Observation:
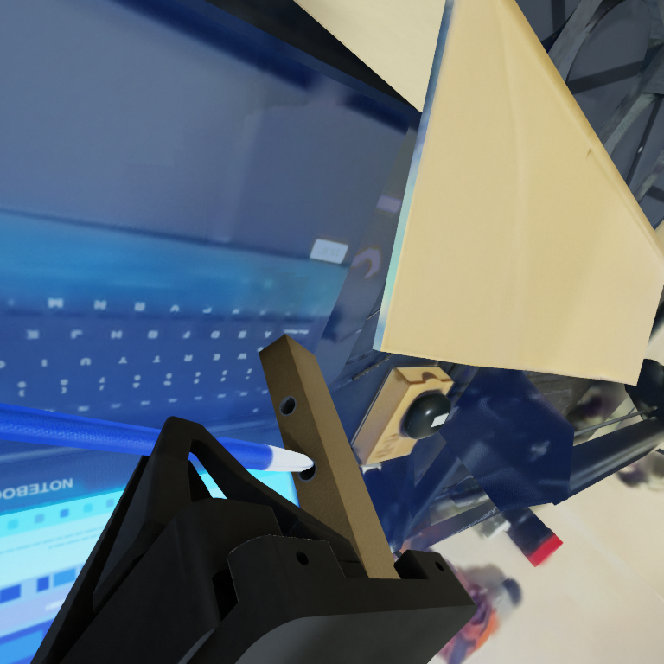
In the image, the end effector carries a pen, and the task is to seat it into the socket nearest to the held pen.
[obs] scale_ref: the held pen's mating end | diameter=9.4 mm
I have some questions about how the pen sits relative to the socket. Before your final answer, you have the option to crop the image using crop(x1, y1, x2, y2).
crop(250, 420, 350, 520)
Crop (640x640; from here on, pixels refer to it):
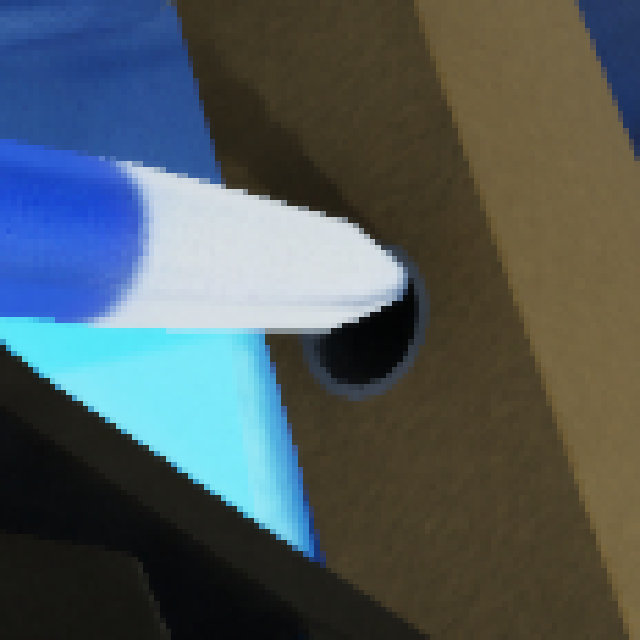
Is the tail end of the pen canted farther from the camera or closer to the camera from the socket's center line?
farther
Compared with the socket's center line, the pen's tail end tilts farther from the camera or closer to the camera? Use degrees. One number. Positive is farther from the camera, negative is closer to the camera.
4
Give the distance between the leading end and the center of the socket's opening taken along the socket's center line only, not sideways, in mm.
0.6 mm
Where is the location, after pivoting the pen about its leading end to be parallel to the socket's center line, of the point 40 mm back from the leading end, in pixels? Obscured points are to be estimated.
(95, 173)
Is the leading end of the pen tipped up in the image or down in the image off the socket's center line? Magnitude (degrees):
up, 7°
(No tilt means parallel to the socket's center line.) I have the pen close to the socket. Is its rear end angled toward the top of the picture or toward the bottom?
Bottom
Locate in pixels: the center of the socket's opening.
(364, 319)
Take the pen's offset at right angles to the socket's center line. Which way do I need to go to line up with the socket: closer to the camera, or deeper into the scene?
Deeper into the scene.
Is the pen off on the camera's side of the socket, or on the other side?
the camera's side
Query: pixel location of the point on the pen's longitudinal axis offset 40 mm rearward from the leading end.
(42, 233)
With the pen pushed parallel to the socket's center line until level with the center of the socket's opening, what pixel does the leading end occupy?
(397, 283)
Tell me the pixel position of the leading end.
(393, 282)
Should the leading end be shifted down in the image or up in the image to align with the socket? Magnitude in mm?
down, 3.5 mm
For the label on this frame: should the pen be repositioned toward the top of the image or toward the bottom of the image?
Bottom
